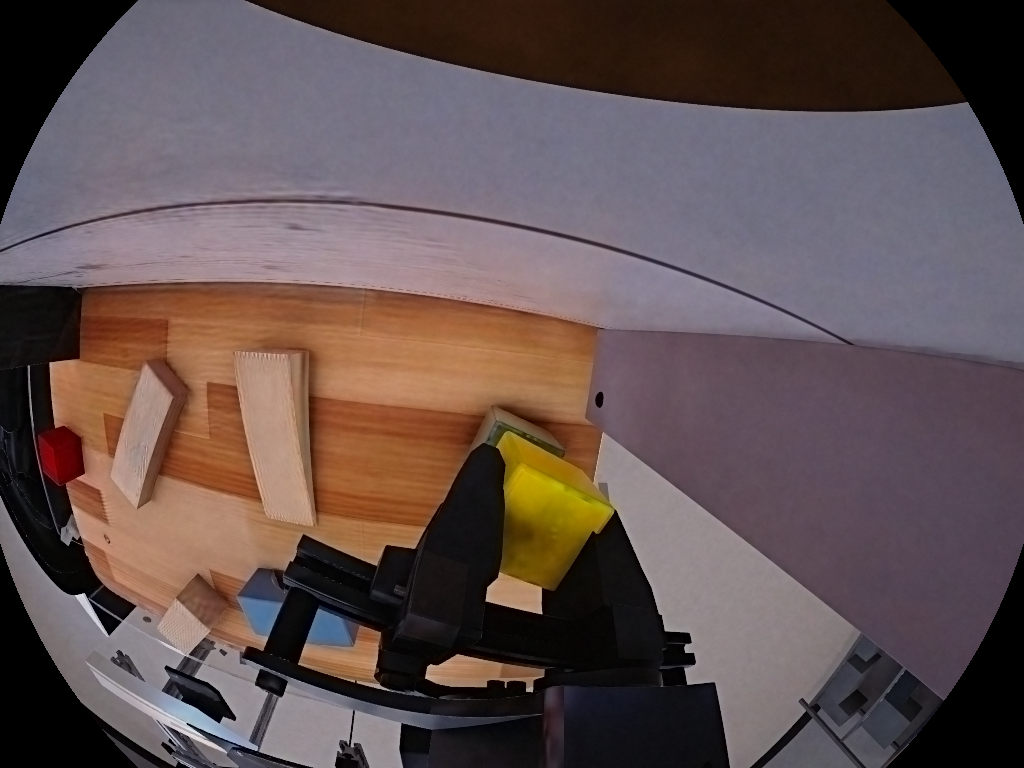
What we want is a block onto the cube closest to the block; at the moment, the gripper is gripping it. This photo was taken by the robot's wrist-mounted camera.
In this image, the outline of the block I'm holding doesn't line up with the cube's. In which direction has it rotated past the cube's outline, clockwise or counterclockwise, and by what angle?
Clockwise, 4°.
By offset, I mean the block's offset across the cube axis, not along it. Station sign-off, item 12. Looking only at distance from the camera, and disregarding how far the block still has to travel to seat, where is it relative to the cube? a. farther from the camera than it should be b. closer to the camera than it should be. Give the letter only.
b
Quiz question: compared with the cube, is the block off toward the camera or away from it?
Toward it
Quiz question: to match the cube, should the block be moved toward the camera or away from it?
Away from it
